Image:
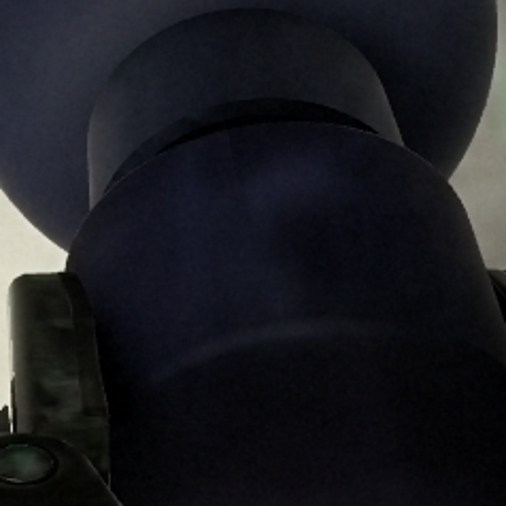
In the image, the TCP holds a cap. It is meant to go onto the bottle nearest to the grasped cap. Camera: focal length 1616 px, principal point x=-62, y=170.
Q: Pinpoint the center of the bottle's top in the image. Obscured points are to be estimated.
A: x=257, y=241
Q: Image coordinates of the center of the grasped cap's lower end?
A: x=264, y=269
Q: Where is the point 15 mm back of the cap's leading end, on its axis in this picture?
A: x=286, y=378
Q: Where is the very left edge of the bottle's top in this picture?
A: x=93, y=271
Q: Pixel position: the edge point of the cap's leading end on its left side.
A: x=67, y=305
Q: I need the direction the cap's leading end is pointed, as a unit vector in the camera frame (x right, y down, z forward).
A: [0.00, -0.67, 0.74]
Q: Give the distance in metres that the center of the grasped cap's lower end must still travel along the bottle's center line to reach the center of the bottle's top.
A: 0.008 m
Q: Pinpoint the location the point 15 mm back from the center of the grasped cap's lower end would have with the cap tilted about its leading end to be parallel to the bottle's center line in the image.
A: x=281, y=359
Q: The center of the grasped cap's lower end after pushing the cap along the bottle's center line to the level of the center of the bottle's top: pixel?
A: x=255, y=225
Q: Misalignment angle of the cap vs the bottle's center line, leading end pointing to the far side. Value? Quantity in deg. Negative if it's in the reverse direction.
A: -10
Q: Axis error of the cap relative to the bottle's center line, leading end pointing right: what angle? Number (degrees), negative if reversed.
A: 0
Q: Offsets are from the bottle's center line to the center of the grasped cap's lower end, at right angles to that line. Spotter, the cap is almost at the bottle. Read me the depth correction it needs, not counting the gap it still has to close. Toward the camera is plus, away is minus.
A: -2 mm
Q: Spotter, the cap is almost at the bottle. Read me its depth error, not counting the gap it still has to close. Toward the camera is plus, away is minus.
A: +2 mm
